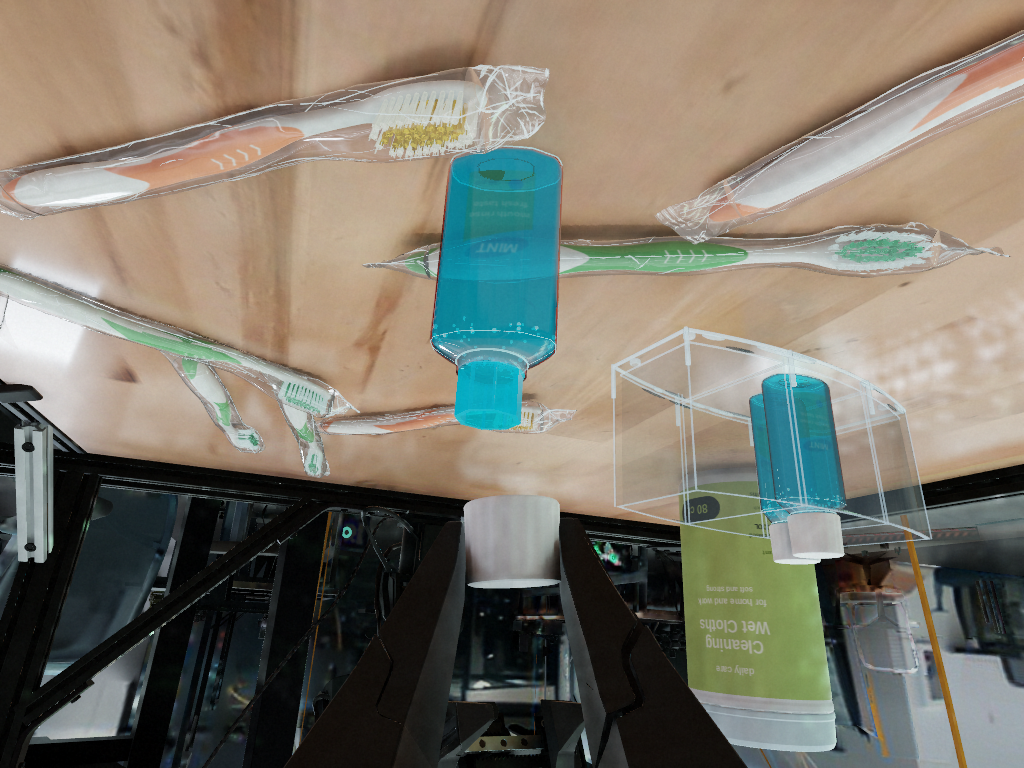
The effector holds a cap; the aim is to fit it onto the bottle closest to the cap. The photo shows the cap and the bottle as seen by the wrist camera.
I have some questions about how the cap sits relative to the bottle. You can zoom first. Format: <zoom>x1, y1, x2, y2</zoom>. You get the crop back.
<zoom>350, 340, 630, 620</zoom>
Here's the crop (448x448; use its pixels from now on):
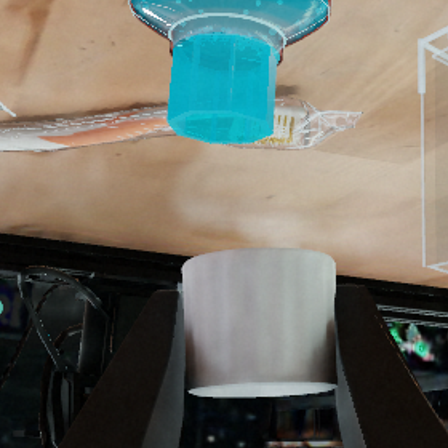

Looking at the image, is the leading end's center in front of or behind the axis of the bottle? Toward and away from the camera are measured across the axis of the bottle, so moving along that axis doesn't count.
In front

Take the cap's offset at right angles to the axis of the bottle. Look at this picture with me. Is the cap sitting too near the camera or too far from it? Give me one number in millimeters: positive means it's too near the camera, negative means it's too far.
+7.5 mm

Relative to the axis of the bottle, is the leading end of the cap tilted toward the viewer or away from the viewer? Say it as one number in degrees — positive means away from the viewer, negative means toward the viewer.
1
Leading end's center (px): (258, 263)
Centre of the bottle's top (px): (220, 128)
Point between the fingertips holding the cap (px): (260, 295)
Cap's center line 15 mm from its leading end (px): (262, 367)
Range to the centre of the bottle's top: 16.0 cm
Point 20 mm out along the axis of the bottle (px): (211, 246)
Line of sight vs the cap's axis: 78°
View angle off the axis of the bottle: 71°
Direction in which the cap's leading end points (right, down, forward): [-0.04, -0.92, 0.39]
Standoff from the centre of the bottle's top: 23.7 mm
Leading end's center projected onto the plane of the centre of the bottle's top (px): (266, 115)
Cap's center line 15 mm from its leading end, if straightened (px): (252, 367)
